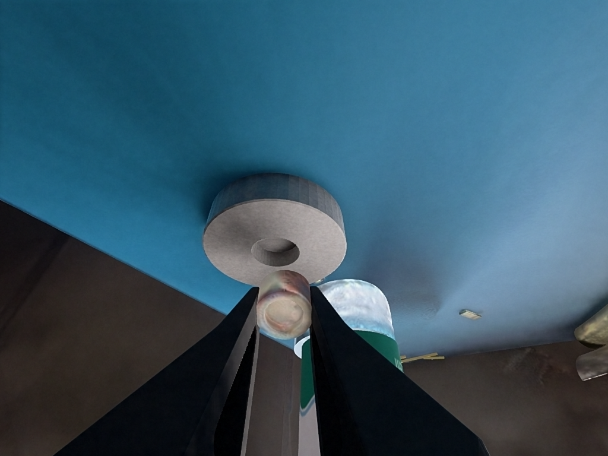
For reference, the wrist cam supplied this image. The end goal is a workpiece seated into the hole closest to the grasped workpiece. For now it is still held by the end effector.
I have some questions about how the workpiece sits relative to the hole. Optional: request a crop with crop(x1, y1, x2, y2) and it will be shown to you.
crop(230, 210, 360, 340)
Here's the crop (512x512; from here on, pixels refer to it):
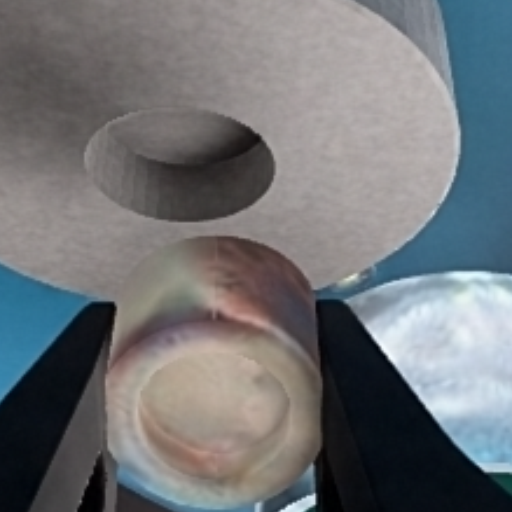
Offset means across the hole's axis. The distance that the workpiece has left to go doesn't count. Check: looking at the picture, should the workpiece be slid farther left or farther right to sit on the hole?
Farther left
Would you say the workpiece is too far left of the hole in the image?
No
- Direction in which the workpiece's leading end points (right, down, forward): [-0.03, -0.41, 0.91]
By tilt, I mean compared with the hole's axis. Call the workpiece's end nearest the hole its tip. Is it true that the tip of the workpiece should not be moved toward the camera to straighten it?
No
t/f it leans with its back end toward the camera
true
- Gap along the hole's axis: 19.8 mm
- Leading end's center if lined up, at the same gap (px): (169, 315)
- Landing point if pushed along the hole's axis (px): (222, 172)
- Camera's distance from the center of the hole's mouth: 13.0 cm
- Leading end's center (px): (217, 319)
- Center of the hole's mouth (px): (180, 168)
